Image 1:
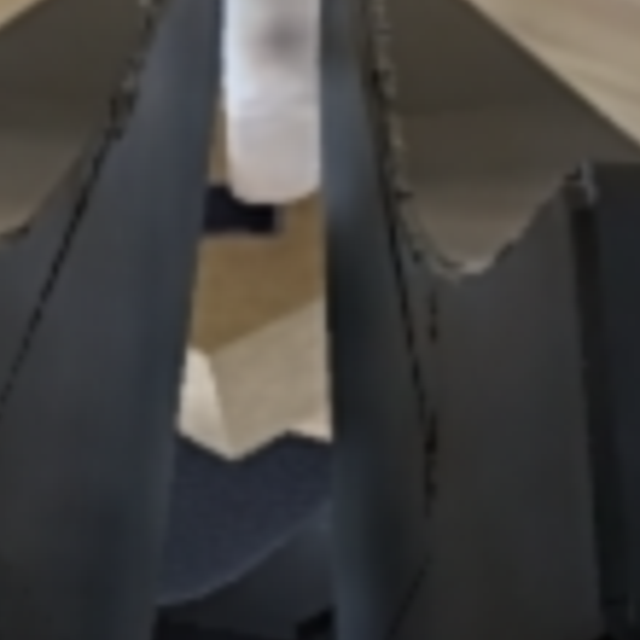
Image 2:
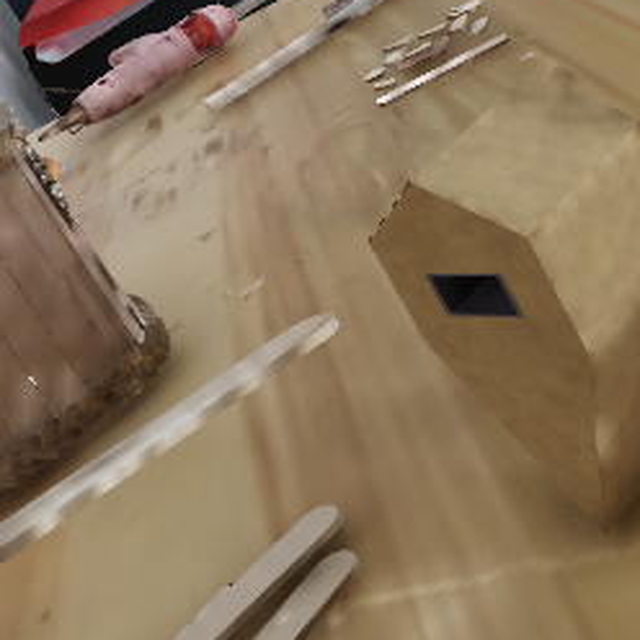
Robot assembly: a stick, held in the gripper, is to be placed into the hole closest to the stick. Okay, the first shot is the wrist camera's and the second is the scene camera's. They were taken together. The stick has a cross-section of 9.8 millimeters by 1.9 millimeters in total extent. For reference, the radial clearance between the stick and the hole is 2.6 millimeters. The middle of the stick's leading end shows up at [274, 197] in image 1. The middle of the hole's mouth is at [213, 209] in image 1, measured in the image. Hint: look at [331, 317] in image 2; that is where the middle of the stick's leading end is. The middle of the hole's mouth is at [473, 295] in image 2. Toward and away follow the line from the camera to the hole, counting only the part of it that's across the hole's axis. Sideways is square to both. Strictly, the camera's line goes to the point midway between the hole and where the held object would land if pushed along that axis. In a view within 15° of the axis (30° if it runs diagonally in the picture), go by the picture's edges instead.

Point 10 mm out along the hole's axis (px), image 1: [204, 166]
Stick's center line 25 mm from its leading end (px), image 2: [189, 414]
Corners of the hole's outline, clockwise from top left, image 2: [429, 276], [497, 276], [518, 315], [450, 313]
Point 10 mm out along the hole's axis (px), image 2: [432, 337]
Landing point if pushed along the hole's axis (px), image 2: [406, 246]
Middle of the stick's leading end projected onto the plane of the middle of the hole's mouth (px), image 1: [286, 272]
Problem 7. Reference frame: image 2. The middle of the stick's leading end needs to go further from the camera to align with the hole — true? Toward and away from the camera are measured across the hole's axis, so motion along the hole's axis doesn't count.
No
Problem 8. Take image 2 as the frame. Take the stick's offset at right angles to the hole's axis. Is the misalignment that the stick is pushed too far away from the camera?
Yes
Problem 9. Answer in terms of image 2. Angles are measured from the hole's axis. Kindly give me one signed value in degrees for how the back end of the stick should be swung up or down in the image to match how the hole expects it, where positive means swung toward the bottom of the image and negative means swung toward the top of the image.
+8°
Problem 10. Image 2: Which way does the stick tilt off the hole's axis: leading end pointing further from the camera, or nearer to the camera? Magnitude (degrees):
1 degree nearer
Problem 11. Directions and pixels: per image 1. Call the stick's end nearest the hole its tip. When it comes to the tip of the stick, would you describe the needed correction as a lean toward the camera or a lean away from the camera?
Toward
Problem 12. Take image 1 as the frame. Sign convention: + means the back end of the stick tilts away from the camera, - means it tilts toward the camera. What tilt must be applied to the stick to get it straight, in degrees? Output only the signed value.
+8
